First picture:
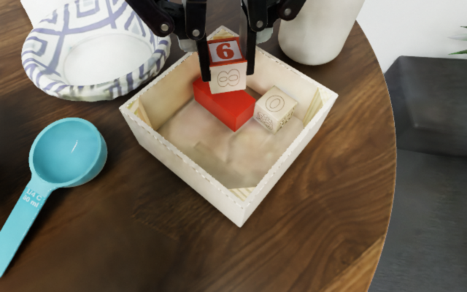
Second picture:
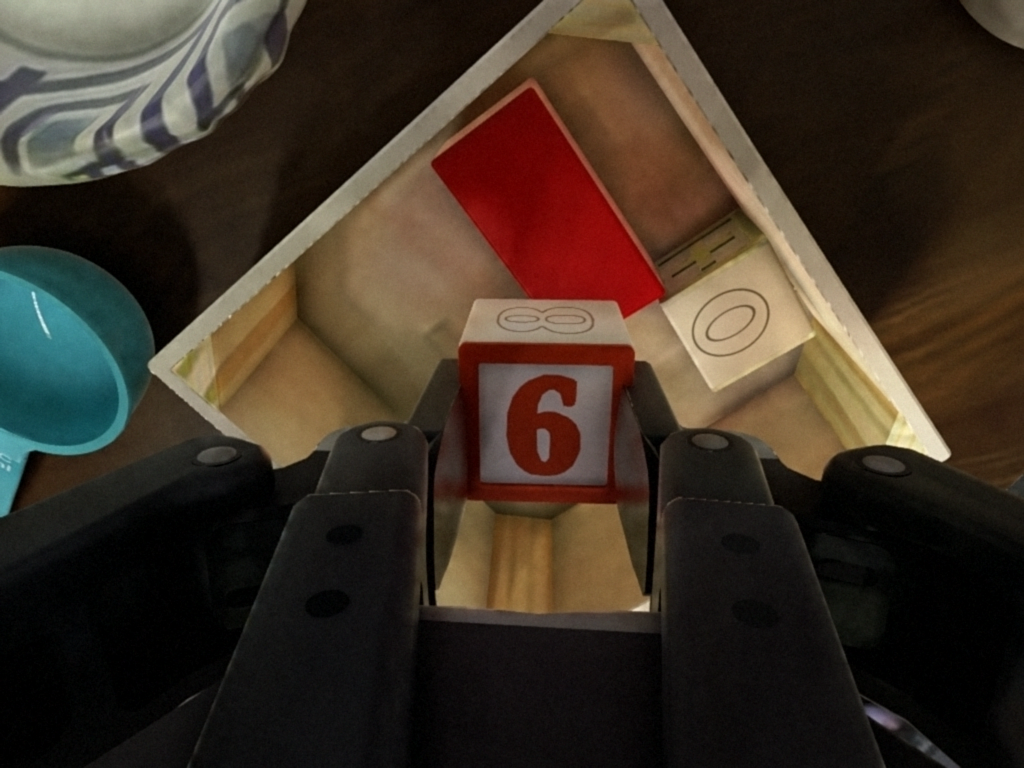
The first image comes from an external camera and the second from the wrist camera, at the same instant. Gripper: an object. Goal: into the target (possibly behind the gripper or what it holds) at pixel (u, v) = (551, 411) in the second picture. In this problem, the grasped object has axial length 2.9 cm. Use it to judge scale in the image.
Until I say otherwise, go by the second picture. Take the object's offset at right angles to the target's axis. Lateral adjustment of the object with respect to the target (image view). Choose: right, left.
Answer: Right
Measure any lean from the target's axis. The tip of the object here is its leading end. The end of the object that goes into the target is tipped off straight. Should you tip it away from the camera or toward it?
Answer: toward
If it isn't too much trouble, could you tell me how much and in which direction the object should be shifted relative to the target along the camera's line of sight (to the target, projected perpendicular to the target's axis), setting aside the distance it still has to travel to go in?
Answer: 15.9 mm away from the camera
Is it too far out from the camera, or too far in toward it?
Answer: Too far in toward the camera, 15.9 mm.
